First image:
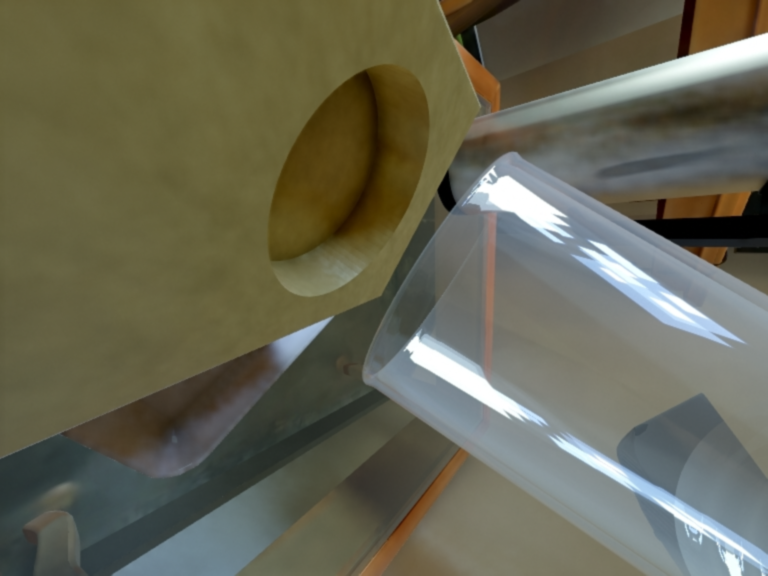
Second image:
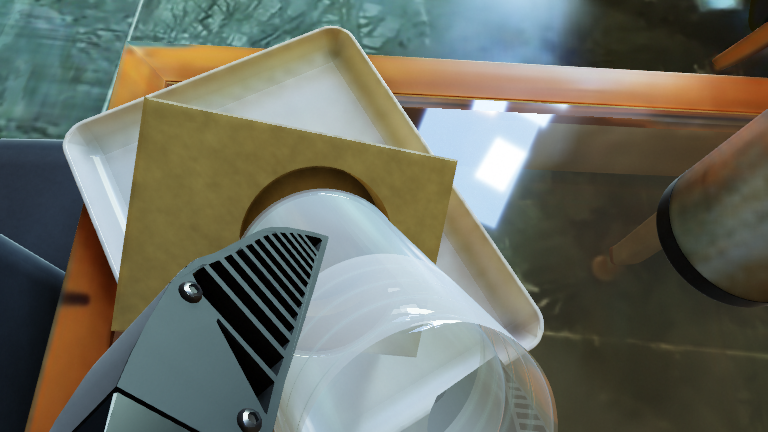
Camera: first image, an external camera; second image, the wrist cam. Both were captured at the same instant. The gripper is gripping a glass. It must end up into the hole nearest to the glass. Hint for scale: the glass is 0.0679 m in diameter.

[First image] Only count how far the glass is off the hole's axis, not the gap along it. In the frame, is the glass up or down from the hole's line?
It's down from the line in the frame.
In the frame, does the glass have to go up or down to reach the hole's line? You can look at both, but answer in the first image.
It has to go up in the frame.
